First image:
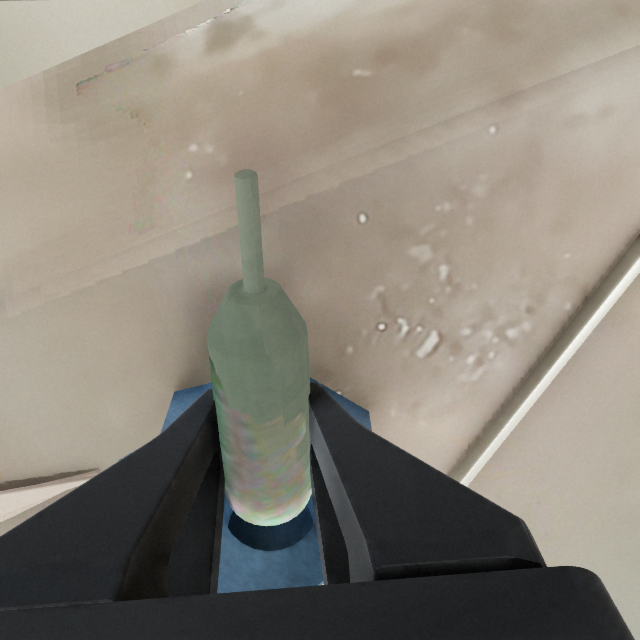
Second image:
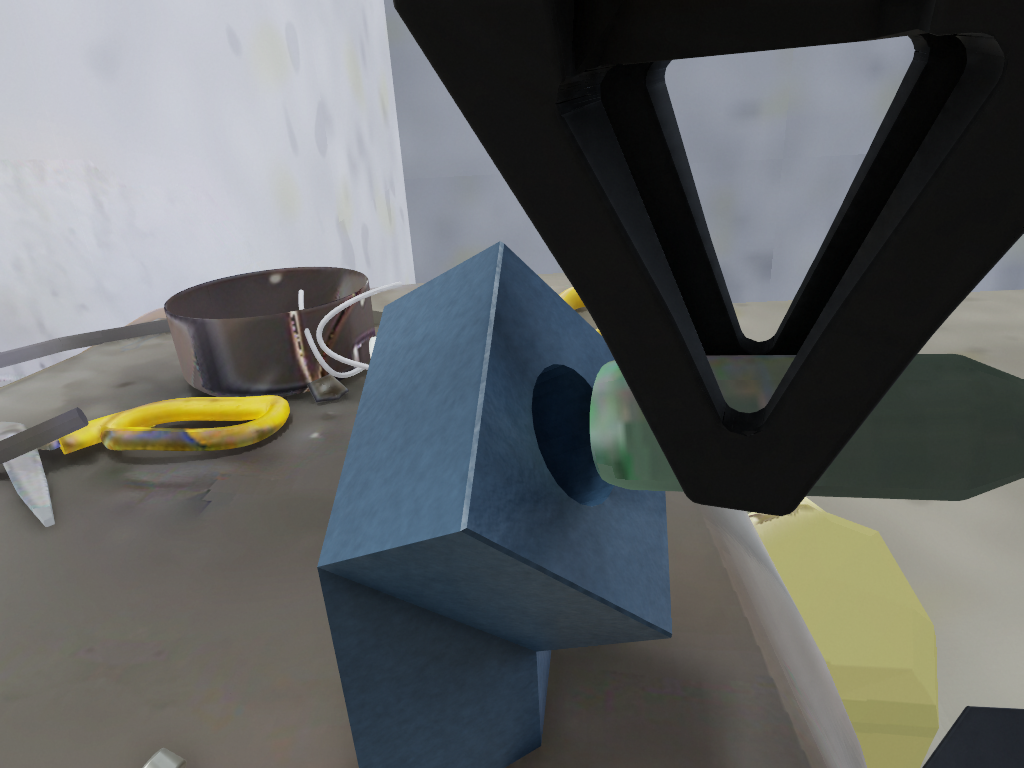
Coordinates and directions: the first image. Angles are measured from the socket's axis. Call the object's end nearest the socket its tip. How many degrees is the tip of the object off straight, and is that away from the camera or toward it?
20.3°, toward the camera
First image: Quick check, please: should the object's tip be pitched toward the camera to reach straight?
No
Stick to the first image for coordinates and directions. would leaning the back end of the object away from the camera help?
no
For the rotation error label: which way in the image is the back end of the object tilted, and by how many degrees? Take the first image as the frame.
Left, 2.6°
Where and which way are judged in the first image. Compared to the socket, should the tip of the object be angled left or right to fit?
Left.
